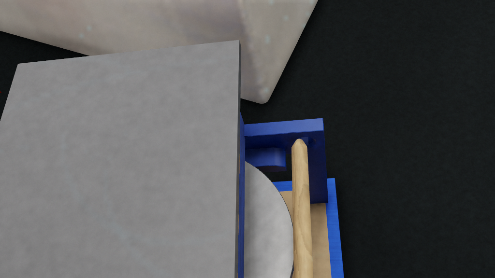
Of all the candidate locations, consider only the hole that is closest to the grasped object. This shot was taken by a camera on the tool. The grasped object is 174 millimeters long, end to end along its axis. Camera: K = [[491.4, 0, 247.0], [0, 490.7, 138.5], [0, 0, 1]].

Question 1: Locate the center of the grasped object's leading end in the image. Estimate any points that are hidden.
[299, 140]
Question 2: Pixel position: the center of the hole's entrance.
[304, 142]
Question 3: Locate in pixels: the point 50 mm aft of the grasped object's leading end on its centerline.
[301, 219]
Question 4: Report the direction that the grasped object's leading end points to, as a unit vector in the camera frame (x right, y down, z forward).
[0.05, -0.72, 0.69]
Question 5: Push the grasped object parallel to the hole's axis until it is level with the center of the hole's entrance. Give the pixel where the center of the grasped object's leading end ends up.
[298, 136]
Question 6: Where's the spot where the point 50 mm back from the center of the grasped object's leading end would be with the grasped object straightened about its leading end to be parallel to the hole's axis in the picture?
[304, 231]
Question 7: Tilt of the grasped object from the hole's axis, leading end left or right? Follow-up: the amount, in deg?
right, 1 degree
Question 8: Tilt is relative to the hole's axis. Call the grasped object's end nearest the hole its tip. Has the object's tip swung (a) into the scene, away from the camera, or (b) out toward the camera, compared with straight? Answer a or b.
a
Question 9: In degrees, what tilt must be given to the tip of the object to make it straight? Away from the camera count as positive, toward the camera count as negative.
-14°
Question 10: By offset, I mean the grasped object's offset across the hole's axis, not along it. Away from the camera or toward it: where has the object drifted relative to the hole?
Toward it
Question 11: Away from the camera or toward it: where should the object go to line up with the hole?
Away from it
